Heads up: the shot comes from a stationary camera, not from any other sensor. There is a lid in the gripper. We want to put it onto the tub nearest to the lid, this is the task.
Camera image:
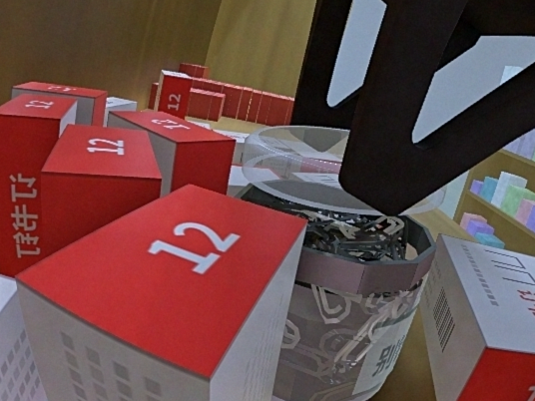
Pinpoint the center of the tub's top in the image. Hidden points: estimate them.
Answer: (337,213)

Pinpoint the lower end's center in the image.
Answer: (344,176)

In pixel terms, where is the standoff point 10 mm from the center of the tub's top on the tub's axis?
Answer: (348,174)

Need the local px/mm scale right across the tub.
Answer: 4.2

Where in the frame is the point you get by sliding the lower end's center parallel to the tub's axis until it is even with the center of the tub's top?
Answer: (339,195)

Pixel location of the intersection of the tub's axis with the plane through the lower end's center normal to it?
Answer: (343,191)

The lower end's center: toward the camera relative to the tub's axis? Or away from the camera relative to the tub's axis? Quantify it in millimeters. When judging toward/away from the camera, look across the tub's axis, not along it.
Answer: Away, 15 mm

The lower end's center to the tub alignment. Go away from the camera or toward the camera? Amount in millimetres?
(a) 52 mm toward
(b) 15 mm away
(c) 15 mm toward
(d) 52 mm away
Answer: c

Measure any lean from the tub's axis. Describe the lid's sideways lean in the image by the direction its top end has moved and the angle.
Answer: Left, 6°

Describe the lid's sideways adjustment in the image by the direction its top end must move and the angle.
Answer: Right, 6°
